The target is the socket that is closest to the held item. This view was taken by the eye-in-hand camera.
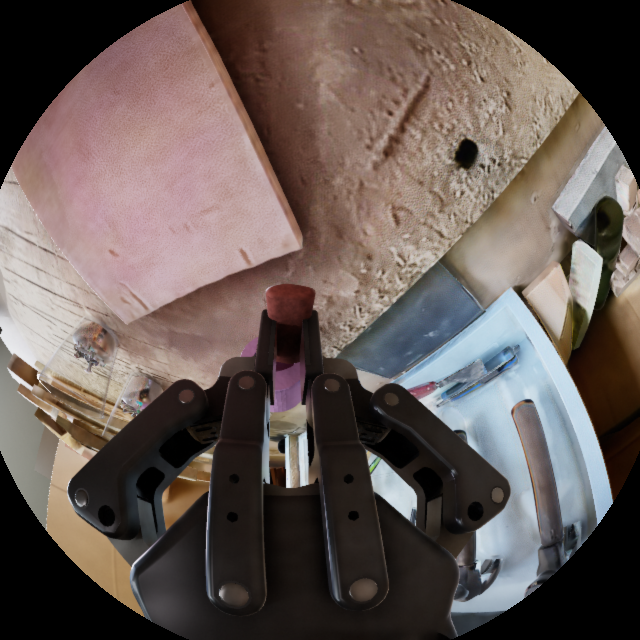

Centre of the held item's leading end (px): (288, 355)
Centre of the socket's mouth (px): (273, 359)
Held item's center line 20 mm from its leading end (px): (289, 327)
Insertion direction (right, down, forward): [-0.10, 0.69, 0.72]
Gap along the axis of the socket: 9.1 mm
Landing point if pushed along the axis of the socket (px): (288, 365)
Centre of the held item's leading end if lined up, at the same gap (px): (273, 349)
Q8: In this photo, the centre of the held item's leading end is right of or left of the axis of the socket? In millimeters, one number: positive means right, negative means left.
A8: 7.6
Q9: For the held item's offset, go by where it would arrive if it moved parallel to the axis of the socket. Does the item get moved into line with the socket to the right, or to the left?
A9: left
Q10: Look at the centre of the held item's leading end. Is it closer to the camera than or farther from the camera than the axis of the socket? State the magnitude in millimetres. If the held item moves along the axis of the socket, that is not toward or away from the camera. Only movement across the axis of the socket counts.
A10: 4.4 mm closer
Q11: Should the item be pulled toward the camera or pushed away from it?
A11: pushed
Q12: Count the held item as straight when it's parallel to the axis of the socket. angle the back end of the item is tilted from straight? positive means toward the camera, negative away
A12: -4.9°
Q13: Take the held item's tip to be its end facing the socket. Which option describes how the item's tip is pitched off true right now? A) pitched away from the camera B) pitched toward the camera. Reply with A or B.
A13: B
